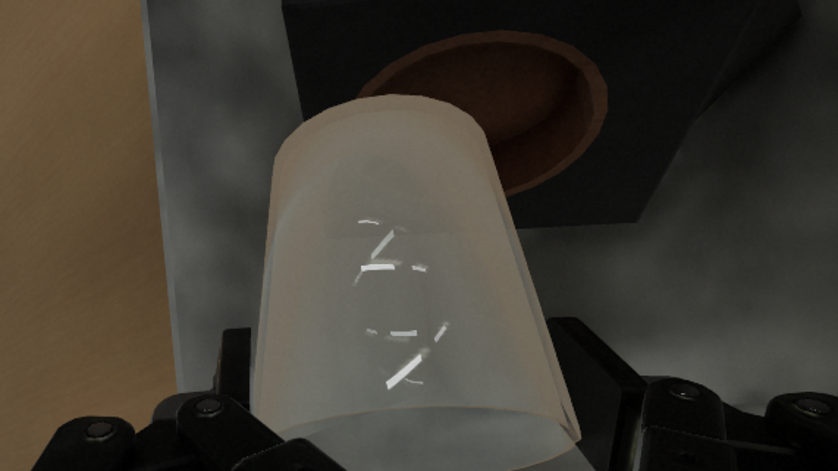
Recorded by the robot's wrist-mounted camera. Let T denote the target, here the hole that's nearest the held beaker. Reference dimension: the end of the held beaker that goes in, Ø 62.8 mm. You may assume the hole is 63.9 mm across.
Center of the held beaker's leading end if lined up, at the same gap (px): (472, 163)

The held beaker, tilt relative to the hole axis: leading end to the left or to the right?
Left

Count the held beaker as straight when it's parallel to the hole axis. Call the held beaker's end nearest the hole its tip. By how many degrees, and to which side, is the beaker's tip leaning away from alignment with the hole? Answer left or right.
3 degrees, left
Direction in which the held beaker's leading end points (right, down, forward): [-0.01, -0.90, 0.44]

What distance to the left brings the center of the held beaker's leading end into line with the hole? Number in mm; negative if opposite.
-25.5
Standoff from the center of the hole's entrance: 10.7 mm
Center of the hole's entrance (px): (468, 132)
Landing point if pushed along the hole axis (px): (377, 141)
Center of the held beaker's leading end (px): (378, 171)
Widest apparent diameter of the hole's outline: 245 px
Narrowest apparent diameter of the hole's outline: 152 px
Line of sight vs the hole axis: 50°
